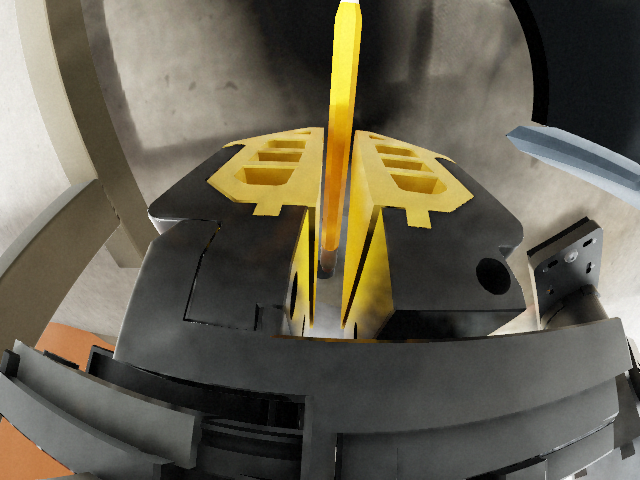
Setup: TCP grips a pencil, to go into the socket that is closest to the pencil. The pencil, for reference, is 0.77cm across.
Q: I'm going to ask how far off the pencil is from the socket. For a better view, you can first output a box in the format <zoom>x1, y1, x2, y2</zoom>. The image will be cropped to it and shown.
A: <zoom>280, 200, 380, 300</zoom>
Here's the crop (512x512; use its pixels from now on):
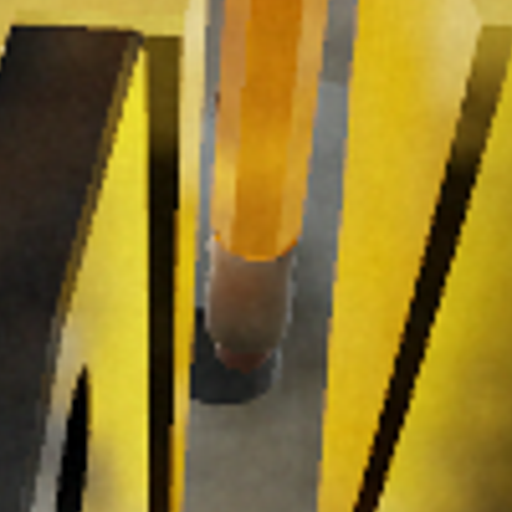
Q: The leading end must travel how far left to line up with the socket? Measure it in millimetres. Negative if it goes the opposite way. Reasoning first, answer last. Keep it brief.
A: Leading end at (243,351), socket at (216,355)
Gap along the axis ≈ 0.2 mm
Pushed straight in, it lands at (243,353)
Its miss has a component of 26.3 px right
Scale that way ≈ 10.63 px/mm
Offset = 26.3 / 10.63 = 2.5 mm
Answer: 2.5
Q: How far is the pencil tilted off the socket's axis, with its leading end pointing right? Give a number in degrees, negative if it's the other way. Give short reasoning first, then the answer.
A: Leading end at (243,351)
30 mm back along its center line: (267,101)
If it were straight, that would be at (289,94)
The difference has a component of 20.5 px left
At about 12.45 px/mm, that's 20.5 / 12.45 = 1.6 mm
Its rear end leans asin(1.6 / 30) = 3° that way, so its leading end points right
Answer: 3
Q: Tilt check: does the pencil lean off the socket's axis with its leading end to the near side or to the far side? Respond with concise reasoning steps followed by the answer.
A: Leading end at (243,351)
30 mm back along its center line: (267,101)
If it were straight, that would be at (289,94)
The difference has a component of 9.9 px to the near side
At about 7.23 px/mm, that's 9.9 / 7.23 = 1.4 mm
Its rear end leans asin(1.4 / 30) = 3° that way, so its leading end points to the far side
Answer: Far side
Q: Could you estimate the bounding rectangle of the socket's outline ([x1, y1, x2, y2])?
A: [150, 308, 281, 405]
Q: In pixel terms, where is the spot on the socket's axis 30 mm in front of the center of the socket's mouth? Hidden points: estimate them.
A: (257,97)
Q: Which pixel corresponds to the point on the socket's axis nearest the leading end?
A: (216,353)
